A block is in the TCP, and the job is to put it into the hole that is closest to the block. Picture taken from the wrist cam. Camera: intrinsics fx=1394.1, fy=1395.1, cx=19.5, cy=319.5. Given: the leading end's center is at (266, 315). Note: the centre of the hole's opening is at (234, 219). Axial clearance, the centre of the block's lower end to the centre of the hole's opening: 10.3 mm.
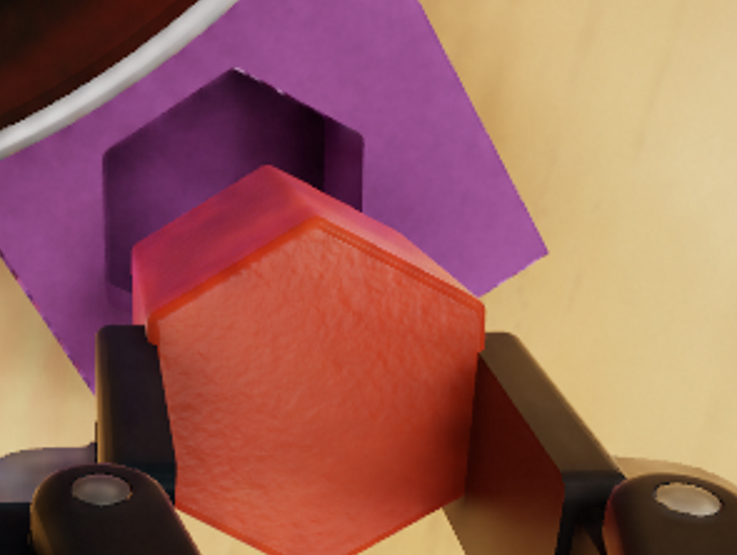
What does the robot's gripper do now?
Tilt the block's tail end 9 degrees to the right and 3 degrees toward the bottom of the picture, pivoting on its leading end. Move the block 2.2 mm to the left and 11.1 mm toward the top of the picture. Then slide it straight in.
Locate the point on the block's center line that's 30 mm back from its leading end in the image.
(302, 378)
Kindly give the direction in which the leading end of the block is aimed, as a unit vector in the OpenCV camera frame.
[0.03, -0.25, 0.97]
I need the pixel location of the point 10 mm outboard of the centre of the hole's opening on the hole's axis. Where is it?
(254, 236)
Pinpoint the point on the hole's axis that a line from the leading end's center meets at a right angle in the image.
(254, 237)
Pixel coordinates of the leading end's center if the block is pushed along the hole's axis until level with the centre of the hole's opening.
(245, 294)
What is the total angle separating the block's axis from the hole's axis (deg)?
9 degrees
